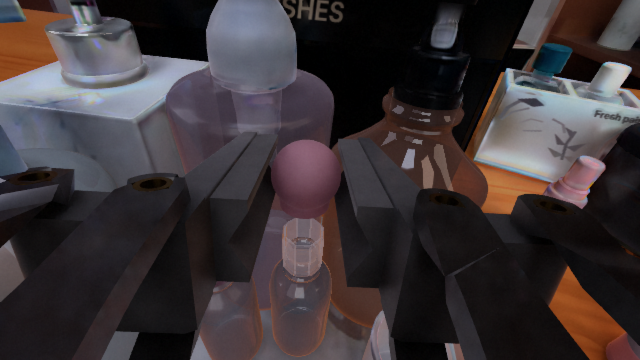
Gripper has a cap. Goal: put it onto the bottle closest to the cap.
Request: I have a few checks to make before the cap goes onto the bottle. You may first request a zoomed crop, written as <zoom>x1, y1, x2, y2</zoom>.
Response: <zoom>230, 150, 380, 300</zoom>
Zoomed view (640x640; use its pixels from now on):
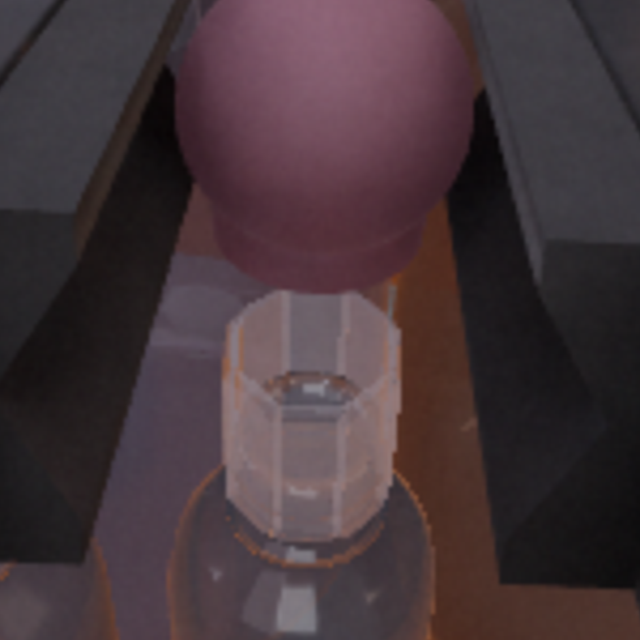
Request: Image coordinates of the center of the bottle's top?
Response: (314, 345)
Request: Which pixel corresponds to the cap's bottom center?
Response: (318, 224)
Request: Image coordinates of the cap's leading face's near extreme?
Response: (314, 296)
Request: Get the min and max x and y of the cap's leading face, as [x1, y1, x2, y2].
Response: [211, 162, 423, 296]
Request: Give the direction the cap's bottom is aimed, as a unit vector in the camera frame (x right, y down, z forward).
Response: [-0.08, 0.82, 0.56]
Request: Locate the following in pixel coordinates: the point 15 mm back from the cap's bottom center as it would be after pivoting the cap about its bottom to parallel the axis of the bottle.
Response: (324, 94)
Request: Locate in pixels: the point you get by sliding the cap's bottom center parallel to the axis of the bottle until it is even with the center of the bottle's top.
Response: (312, 345)
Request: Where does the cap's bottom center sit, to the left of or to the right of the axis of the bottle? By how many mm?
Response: 0 mm
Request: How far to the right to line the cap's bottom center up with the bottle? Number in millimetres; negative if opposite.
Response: 0
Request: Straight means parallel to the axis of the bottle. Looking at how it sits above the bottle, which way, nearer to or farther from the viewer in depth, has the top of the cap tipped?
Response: Away from the viewer
